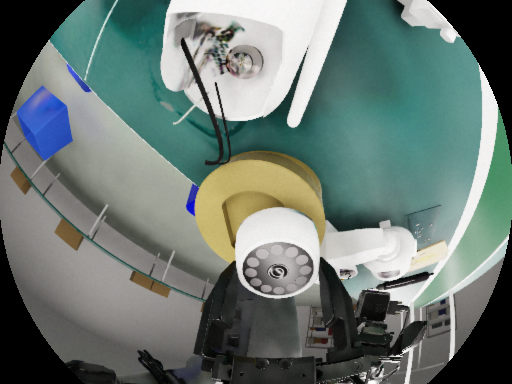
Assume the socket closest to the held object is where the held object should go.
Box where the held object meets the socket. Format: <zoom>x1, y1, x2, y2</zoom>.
<zoom>210, 120, 390, 300</zoom>
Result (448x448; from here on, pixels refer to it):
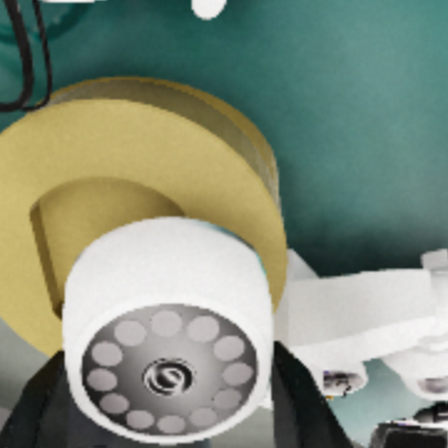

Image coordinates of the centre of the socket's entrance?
x=111, y=270

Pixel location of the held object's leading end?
x=169, y=326

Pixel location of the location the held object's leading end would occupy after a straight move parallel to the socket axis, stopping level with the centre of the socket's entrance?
x=178, y=281

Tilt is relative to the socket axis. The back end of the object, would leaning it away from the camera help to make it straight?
Yes

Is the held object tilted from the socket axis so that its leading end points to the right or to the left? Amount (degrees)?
5.6° left

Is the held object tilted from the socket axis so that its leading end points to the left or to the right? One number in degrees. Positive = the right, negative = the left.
-5.6

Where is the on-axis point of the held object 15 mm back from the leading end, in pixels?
x=169, y=351

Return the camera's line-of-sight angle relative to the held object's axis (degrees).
33.5

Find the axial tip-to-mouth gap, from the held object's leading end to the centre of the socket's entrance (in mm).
27.1

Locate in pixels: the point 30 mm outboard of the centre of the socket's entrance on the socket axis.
x=90, y=317
